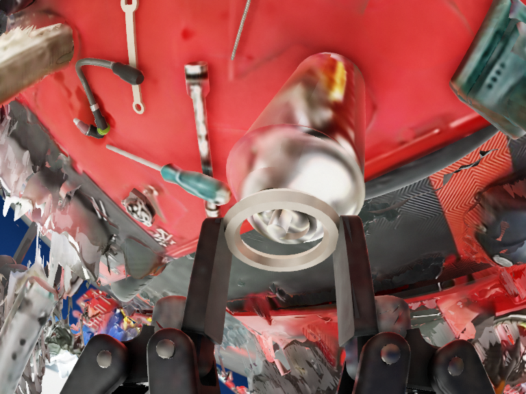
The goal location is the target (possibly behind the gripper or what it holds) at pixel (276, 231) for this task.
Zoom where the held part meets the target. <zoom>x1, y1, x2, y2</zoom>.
<zoom>160, 140, 360, 340</zoom>
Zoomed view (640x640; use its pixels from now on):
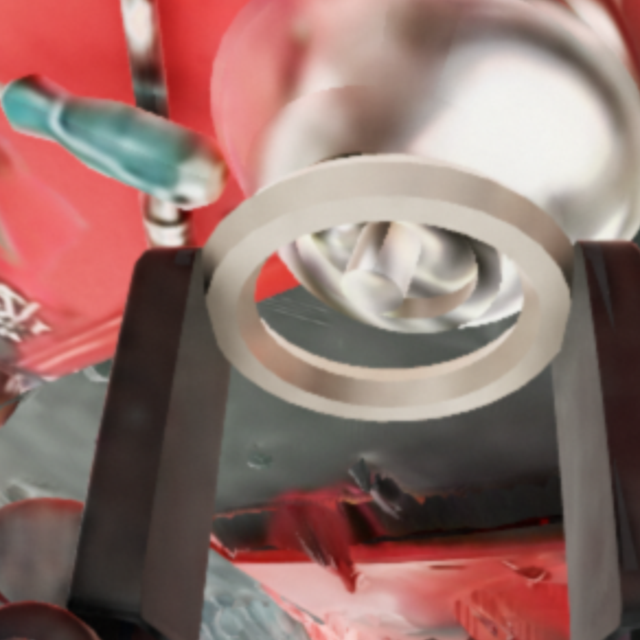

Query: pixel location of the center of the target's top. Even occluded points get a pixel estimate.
(372,291)

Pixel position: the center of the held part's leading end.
(389,286)

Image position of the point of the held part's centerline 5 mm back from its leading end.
(388,323)

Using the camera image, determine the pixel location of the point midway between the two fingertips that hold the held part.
(388,283)

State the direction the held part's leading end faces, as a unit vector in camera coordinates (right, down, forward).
[0.06, -0.68, 0.73]

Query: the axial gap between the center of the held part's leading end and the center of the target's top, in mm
6.4 mm

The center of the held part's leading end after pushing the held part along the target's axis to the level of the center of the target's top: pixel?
(404,244)

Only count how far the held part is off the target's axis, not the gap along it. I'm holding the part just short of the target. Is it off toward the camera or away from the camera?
It's off toward the camera.

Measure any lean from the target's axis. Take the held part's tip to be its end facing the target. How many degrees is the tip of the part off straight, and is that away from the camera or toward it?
4°, away from the camera

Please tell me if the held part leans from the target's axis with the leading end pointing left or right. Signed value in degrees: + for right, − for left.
-15

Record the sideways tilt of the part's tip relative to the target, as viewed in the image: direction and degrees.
Left, 15°
